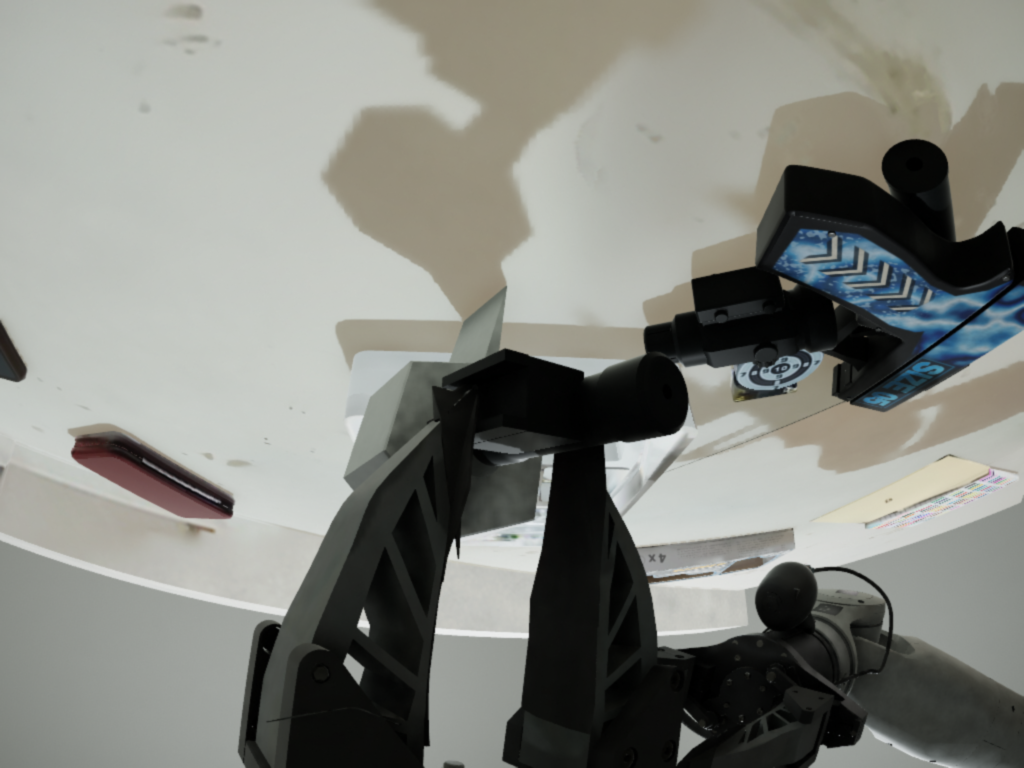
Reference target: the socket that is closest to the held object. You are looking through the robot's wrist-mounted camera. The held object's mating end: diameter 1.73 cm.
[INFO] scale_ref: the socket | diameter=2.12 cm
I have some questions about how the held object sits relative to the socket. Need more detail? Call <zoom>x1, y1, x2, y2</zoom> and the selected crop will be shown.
<zoom>380, 290, 660, 570</zoom>
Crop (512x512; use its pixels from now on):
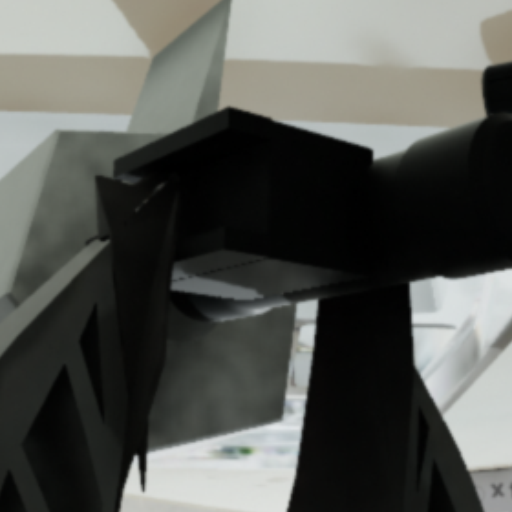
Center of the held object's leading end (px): (201, 268)
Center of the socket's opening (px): (173, 278)
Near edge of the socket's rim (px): (127, 303)
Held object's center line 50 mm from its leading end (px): (433, 210)
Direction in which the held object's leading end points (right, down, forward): [-0.59, 0.22, 0.78]
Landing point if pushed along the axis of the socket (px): (185, 277)
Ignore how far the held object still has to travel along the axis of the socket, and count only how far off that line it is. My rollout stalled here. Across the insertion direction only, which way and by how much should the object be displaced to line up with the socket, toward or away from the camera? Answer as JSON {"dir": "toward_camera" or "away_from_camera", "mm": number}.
{"dir": "toward_camera", "mm": 2.5}
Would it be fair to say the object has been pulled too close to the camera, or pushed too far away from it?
pushed
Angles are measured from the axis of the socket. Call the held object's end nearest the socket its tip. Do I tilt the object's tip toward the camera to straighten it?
Yes.
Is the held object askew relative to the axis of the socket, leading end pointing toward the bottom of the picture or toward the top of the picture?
Up
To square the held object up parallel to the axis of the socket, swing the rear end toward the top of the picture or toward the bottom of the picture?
Up
